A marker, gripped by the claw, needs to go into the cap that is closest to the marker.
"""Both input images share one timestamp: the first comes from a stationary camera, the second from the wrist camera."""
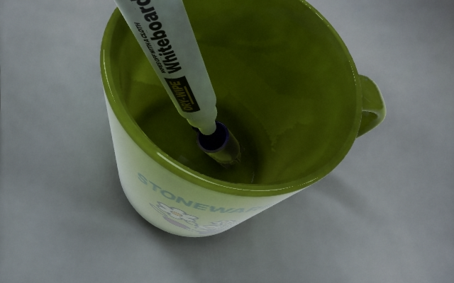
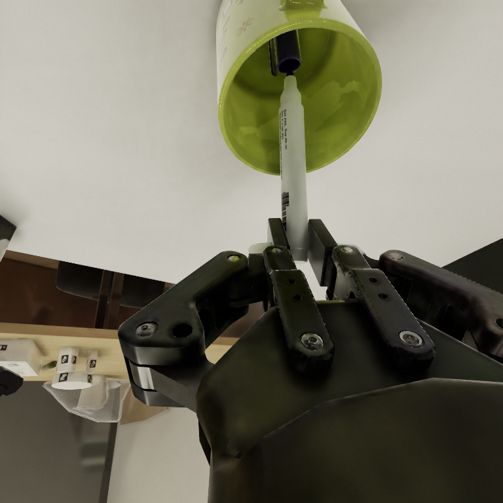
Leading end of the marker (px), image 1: (211, 135)
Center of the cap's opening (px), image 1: (212, 136)
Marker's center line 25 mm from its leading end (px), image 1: (198, 106)
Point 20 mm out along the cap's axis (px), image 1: (197, 121)
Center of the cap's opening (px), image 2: (289, 66)
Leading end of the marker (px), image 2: (289, 69)
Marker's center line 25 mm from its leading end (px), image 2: (291, 104)
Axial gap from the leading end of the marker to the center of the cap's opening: 2 mm
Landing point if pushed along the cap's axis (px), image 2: (289, 65)
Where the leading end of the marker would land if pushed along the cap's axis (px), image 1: (212, 136)
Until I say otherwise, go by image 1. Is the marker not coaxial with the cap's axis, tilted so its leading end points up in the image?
No
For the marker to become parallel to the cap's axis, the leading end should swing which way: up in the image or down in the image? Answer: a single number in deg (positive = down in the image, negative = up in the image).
-8
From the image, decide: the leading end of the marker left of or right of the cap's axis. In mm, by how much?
0 mm
